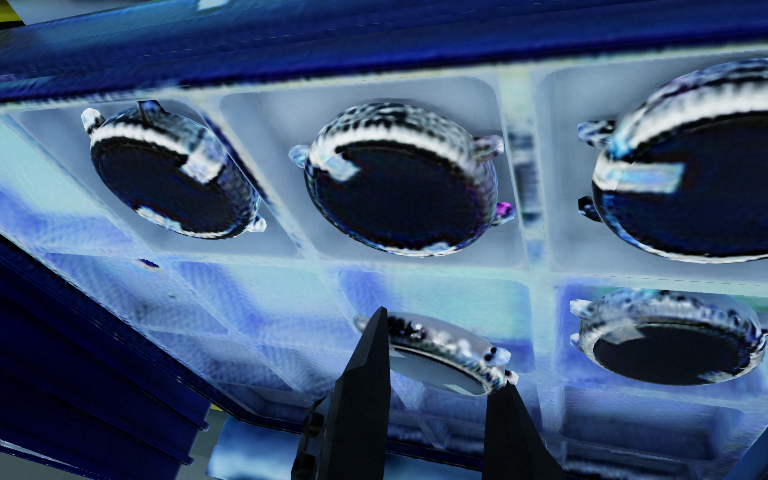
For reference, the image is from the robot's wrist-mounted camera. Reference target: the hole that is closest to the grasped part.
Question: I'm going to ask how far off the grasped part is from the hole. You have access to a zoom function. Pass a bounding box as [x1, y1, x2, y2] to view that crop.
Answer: [270, 100, 620, 450]
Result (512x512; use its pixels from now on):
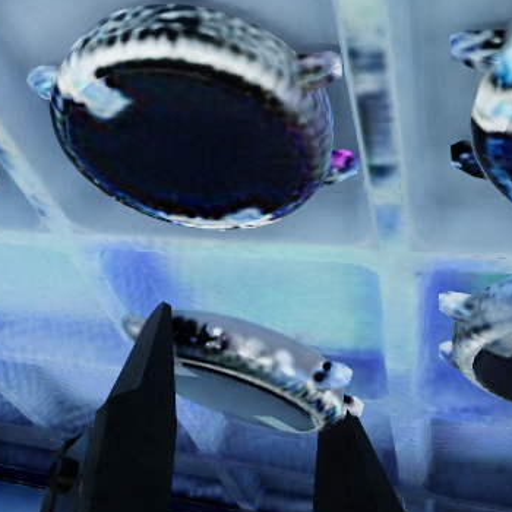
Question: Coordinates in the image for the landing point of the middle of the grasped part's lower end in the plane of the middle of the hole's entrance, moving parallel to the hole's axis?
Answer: [250, 330]
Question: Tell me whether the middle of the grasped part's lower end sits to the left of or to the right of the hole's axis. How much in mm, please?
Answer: 0 mm
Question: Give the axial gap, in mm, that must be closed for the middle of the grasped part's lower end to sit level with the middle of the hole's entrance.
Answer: 4 mm
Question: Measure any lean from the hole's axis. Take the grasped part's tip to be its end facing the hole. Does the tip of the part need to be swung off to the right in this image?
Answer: No.
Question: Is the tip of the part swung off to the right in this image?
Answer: Yes.
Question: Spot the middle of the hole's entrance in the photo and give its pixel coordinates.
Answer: [250, 331]
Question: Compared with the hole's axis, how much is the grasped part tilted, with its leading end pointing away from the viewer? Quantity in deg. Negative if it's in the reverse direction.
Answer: -7.9
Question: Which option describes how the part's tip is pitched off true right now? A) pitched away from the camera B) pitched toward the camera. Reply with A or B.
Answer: B
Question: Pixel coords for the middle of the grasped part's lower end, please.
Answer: [247, 345]
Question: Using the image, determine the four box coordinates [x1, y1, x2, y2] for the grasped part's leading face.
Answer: [157, 302, 341, 383]
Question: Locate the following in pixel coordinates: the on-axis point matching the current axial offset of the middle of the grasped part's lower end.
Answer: [247, 346]
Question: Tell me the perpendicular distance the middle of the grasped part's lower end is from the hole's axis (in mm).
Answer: 1 mm
